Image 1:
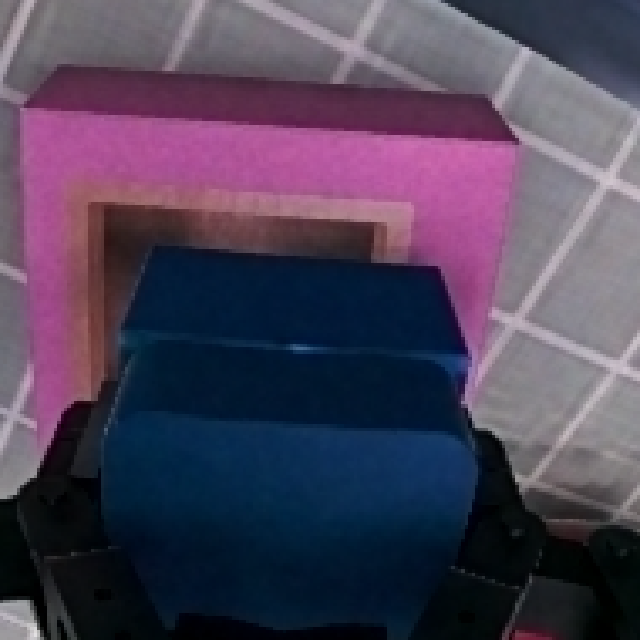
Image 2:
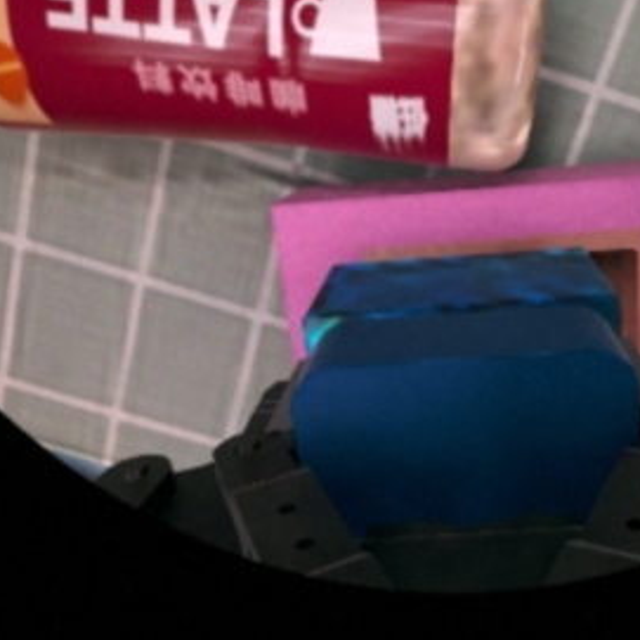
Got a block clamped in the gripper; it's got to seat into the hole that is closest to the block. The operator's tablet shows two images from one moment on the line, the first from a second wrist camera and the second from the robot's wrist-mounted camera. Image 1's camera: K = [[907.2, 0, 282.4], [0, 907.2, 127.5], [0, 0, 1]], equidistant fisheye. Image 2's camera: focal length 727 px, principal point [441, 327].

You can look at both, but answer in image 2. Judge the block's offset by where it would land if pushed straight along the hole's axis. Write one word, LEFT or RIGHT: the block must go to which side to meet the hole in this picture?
RIGHT
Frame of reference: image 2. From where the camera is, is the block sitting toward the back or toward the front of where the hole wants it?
front
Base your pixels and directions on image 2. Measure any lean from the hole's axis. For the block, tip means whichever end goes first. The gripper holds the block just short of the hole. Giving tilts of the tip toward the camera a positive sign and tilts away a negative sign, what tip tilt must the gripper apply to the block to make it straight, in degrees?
-3°
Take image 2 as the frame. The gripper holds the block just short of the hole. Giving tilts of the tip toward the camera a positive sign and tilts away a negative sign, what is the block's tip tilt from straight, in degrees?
+3°
